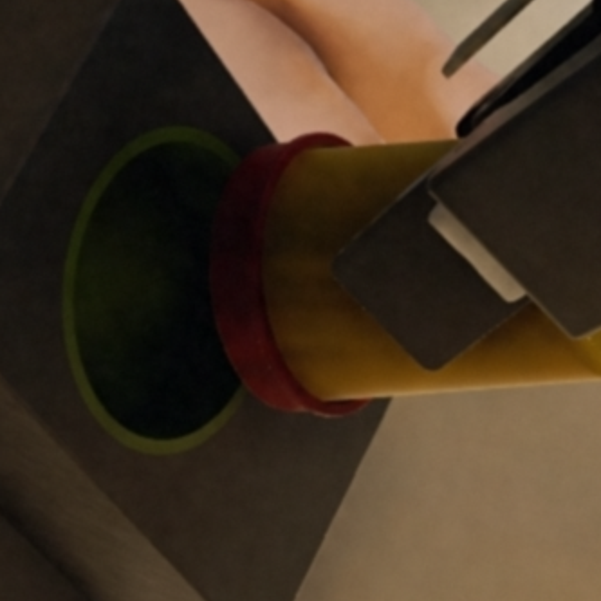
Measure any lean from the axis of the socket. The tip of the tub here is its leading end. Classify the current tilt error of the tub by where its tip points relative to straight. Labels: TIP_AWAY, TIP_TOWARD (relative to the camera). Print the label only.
TIP_TOWARD

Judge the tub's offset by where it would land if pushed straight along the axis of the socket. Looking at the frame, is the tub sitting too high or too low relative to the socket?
Too high

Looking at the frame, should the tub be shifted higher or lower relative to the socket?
Lower

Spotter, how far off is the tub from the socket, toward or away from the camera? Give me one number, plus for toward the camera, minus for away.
-20.0 mm

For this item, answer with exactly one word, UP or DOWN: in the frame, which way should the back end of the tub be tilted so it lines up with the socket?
DOWN

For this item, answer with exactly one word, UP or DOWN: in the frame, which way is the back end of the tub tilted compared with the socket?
UP
